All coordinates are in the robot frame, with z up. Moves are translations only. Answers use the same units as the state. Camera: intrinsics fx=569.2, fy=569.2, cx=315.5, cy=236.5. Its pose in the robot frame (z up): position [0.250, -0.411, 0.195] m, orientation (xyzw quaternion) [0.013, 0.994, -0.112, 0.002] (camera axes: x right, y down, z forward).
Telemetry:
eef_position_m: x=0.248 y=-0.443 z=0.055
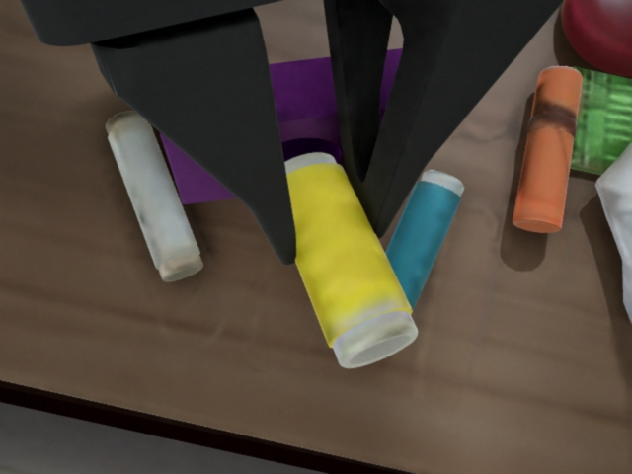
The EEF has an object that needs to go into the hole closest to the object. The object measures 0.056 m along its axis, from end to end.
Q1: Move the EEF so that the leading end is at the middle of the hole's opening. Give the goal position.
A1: x=0.248 y=-0.447 z=0.053
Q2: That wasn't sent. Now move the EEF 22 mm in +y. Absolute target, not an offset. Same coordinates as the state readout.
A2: x=0.248 y=-0.421 z=0.055
